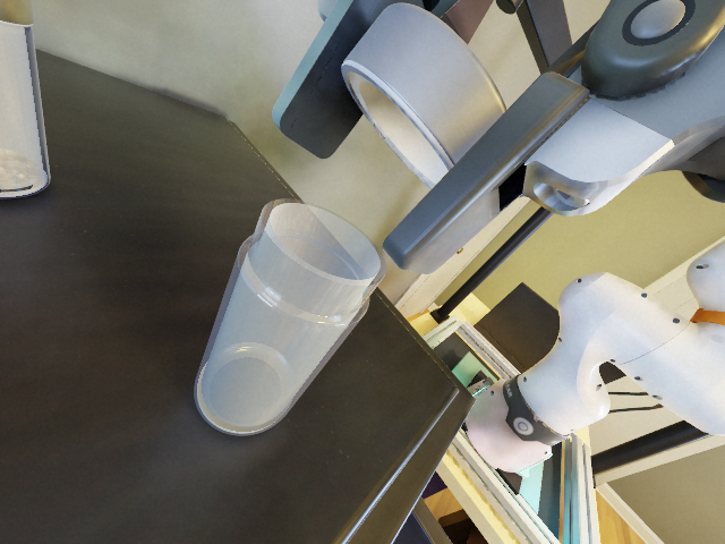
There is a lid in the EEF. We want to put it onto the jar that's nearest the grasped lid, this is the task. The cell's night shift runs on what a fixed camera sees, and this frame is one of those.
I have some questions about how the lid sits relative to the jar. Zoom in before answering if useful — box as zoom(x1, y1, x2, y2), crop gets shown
zoom(190, 40, 570, 420)
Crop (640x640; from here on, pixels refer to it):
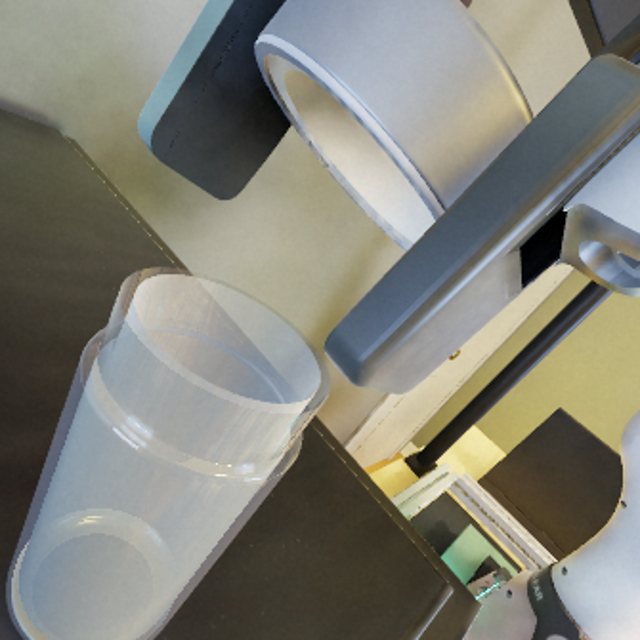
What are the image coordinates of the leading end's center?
(360, 177)
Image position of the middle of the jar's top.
(208, 383)
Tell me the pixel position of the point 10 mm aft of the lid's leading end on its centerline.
(410, 123)
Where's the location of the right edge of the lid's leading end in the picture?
(452, 281)
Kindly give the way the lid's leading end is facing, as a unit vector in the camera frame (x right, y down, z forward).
[-0.70, 0.67, 0.25]
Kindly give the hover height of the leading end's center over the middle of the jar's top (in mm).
43 mm
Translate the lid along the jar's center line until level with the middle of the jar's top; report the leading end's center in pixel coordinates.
(238, 379)
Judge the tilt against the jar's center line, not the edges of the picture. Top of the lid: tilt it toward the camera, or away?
Toward
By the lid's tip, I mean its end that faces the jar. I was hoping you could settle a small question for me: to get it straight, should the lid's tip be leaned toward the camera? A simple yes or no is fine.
No
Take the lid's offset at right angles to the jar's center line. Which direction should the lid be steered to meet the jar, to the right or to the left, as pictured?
It should be steered to the left.
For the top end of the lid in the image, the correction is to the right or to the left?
left
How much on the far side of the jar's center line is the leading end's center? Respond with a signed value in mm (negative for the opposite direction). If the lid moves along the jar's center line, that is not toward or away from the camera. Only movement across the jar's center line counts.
6
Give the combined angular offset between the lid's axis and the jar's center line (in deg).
18°
